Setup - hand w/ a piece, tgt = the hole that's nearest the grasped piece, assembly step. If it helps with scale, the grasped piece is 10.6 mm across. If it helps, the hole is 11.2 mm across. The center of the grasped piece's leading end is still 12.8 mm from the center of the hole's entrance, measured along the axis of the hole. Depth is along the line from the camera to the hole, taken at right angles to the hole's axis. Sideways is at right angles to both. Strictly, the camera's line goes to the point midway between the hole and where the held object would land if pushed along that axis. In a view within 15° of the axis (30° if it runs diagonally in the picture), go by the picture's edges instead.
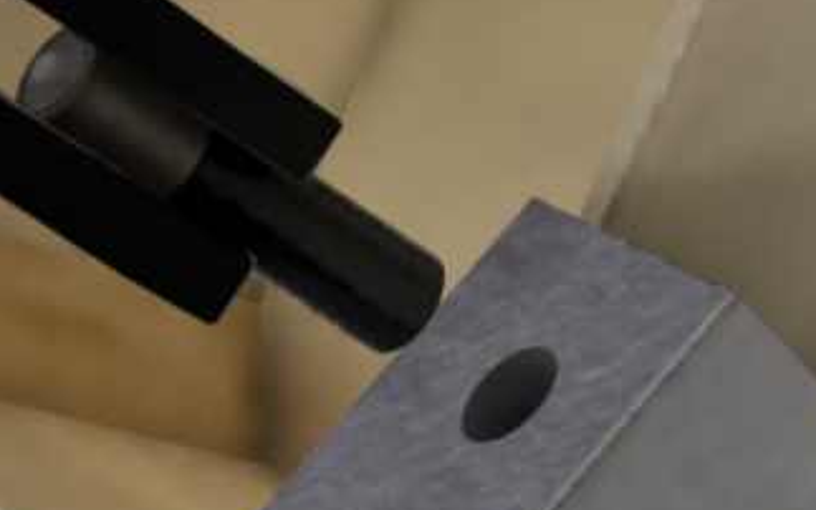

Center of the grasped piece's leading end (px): (405, 303)
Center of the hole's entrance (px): (509, 394)
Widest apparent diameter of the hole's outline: 121 px
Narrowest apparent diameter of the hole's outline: 61 px
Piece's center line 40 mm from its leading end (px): (82, 92)
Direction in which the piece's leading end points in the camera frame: [0.66, 0.46, 0.60]
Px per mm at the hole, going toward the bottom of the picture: 10.8
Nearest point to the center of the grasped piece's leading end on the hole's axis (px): (423, 309)
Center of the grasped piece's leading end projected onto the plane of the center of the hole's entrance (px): (491, 388)

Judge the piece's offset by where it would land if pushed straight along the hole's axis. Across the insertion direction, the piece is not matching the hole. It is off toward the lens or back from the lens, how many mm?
Back from the lens, 3.2 mm.

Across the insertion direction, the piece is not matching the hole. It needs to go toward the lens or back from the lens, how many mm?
Toward the lens, 3.2 mm.

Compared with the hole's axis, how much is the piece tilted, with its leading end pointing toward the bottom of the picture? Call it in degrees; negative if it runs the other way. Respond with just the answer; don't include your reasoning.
-10

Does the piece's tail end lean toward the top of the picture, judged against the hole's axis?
No
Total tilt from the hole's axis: 10°
